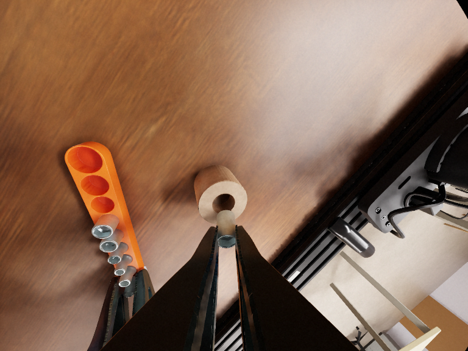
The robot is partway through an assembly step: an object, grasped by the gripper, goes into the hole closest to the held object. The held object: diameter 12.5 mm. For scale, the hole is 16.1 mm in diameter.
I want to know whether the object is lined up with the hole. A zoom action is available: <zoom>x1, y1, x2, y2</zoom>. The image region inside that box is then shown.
<zoom>170, 160, 270, 260</zoom>
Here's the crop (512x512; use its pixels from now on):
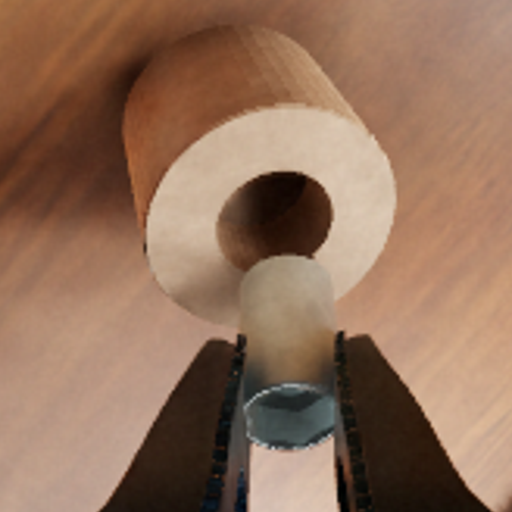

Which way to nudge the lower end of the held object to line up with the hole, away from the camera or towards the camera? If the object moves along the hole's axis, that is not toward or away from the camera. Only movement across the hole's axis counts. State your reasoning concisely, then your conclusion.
Leading end at [286, 286], hole at [275, 224]
Gap along the axis ≈ 3.3 mm
Pushed straight in, it lands at [280, 272]
Its miss has a component of 45.7 px away from the camera
Scale that way ≈ 5.94 px/mm
Offset = 45.7 / 5.94 = 7.7 mm
=> Towards

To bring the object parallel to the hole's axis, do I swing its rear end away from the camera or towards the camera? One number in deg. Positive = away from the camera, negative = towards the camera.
-3

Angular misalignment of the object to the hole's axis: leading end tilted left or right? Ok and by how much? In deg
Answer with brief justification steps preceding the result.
Leading end at [286, 286]
20 mm back along its center line: [291, 415]
If it were straight, that would be at [331, 394]
The difference has a component of 45.3 px left
At about 9.0 px/mm, that's 45.3 / 9.0 = 5.0 mm
Its rear end leans asin(5.0 / 20) = 14° that way, so its leading end points right
=> Right, 14°
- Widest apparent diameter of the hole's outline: 122 px
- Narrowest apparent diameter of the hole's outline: 99 px
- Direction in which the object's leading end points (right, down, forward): [-0.07, -0.51, 0.86]
